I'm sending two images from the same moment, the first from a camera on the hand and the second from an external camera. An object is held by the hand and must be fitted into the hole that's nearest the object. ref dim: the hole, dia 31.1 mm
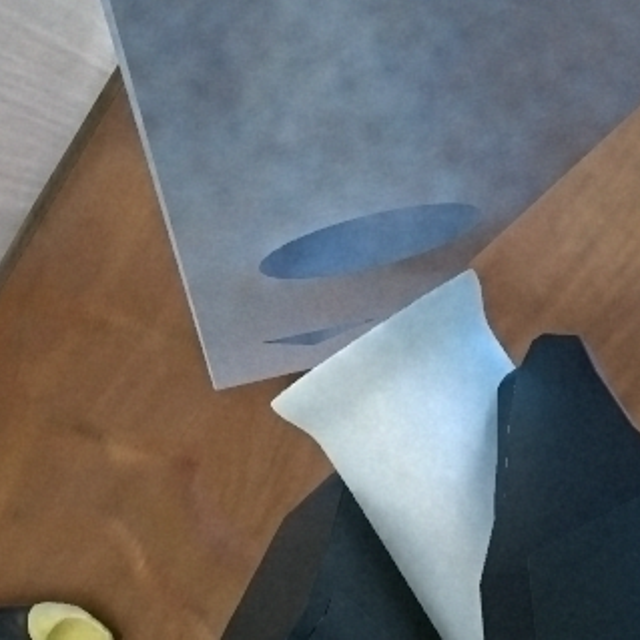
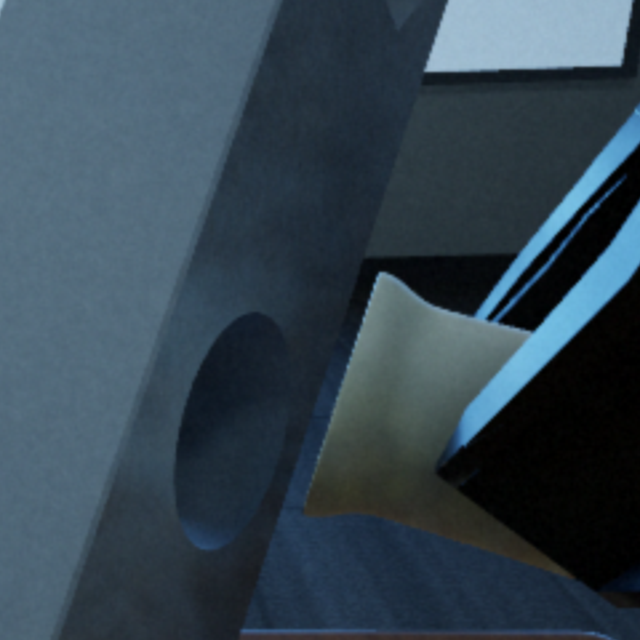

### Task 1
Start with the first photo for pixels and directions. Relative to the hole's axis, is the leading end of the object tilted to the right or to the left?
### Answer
Left
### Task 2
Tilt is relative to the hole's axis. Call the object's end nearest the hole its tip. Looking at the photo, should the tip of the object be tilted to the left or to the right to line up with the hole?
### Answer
To the right.
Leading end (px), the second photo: [340, 394]
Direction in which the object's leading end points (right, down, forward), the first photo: [-0.55, -0.82, 0.14]
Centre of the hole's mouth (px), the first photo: [371, 244]
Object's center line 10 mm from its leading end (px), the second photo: [426, 419]
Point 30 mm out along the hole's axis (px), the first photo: [427, 466]
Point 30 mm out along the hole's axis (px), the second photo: [481, 488]
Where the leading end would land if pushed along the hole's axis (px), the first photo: [348, 237]
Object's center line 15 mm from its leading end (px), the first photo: [440, 439]
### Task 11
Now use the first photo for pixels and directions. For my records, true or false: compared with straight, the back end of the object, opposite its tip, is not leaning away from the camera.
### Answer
False
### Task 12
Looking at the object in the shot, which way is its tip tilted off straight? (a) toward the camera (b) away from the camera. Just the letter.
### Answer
a
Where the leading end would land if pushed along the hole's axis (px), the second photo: [241, 375]
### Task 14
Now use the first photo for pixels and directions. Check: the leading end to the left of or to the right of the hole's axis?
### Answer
Left
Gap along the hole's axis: 13 mm
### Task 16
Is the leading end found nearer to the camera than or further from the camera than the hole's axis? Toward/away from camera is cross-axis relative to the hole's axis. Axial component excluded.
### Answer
Nearer
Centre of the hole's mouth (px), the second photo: [237, 432]
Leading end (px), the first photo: [372, 336]
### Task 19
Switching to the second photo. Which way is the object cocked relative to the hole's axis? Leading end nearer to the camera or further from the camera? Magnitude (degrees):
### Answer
19° nearer
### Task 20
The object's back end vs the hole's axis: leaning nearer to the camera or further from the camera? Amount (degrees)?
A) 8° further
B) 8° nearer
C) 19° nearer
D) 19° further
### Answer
D
